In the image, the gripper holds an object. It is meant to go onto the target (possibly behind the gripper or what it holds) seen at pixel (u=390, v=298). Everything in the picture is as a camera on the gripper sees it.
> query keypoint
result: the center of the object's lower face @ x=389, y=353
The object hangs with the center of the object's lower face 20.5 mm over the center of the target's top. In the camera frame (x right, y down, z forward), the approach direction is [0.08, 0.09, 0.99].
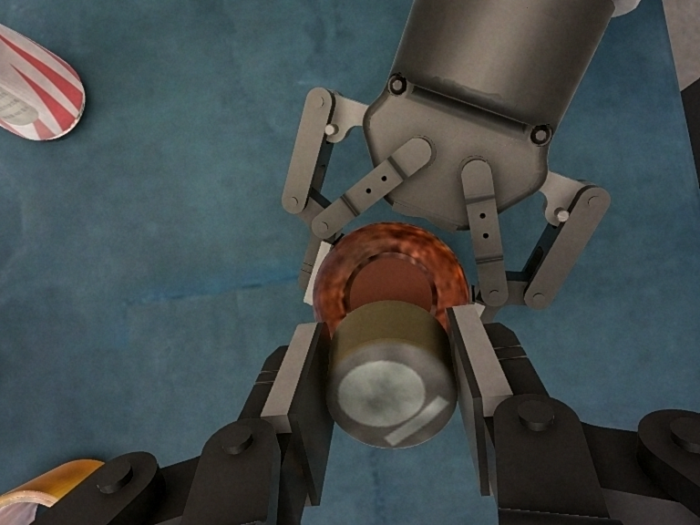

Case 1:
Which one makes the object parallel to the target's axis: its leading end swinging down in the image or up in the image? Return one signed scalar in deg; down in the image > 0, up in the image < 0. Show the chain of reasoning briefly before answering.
Leading end at x=389, y=353
10 mm back along its center line: x=390, y=377
If it were straight, that would be at x=390, y=358
The difference has a component of 19.6 px down in the image
At about 4.35 px/mm, that's 19.6 / 4.35 = 4.5 mm
Its back end leans asin(4.5 / 10) = 27° that way, so its leading end points up in the image
So: 27
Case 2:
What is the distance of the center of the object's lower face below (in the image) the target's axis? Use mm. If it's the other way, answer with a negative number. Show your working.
Leading end at x=389, y=353, target at x=390, y=298
Gap along the axis ≈ 20.5 mm
Pushed straight on, it lands at x=389, y=345
Its miss has a component of 47.7 px down in the image
Scale that way ≈ 3.33 px/mm
Offset = 47.7 / 3.33 = 14.3 mm
So: 14.3
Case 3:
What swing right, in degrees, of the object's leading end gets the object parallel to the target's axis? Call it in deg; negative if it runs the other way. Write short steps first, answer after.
Leading end at x=389, y=353
10 mm back along its center line: x=390, y=377
If it were straight, that would be at x=390, y=358
The difference has a component of 0.1 px right
At about 4.29 px/mm, that's 0.1 / 4.29 = 0.0 mm
Its back end leans asin(0.0 / 10) = 0° that way
So: 0
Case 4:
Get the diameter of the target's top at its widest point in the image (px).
83 px
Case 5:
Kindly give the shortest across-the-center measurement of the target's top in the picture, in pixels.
81 px
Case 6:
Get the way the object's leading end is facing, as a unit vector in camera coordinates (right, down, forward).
[0.07, -0.37, 0.93]
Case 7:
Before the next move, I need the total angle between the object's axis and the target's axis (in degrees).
27 degrees
